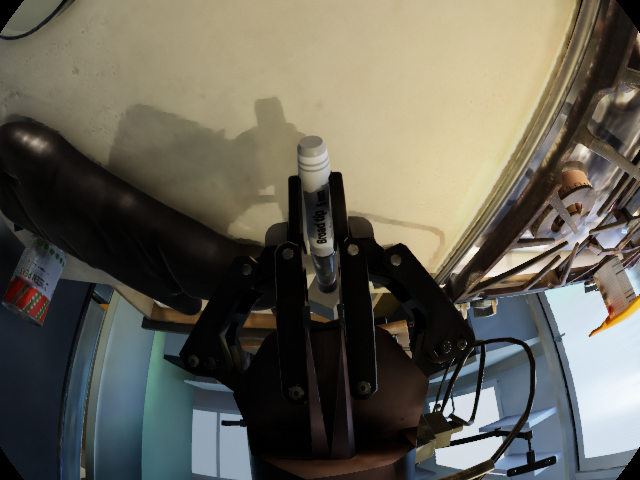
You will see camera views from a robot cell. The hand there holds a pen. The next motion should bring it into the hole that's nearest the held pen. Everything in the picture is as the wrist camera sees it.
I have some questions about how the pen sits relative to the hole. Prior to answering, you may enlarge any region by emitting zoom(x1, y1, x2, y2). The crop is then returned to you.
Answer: zoom(270, 200, 380, 310)
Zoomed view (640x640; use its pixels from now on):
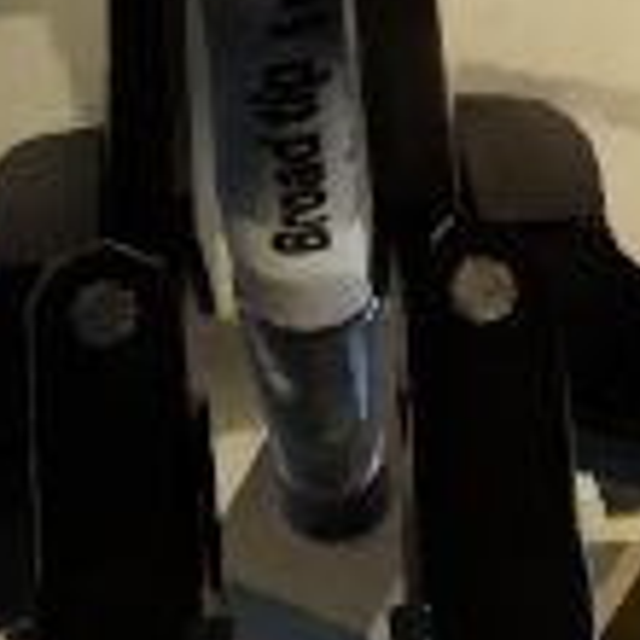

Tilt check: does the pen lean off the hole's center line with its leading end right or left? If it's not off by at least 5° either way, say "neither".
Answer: neither

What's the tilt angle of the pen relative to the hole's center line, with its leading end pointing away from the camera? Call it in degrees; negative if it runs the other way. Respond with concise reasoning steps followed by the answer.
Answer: If it were straight, the pen would be seen about 30° from end-on
It's seen about 27° from end-on
Its back end leans 30 - 27 = 3° towards the camera, so its leading end points away from the camera
Answer: 3

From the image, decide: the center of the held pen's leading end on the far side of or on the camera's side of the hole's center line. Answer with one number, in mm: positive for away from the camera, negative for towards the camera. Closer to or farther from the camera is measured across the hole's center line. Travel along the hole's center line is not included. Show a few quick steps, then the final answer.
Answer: Leading end at [328, 455], hole at [334, 489]
Gap along the axis ≈ 25.6 mm
Pushed straight in, it lands at [338, 530]
Its miss has a component of 41.1 px towards the camera
Scale that way ≈ 5.28 px/mm
Offset = 41.1 / 5.28 = 7.8 mm
Answer: -7.8
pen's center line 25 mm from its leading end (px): [319, 374]
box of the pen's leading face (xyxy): [278, 410, 380, 501]
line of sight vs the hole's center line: 28°
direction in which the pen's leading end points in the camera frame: [0.07, 0.57, 0.82]
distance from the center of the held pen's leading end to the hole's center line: 7.8 mm
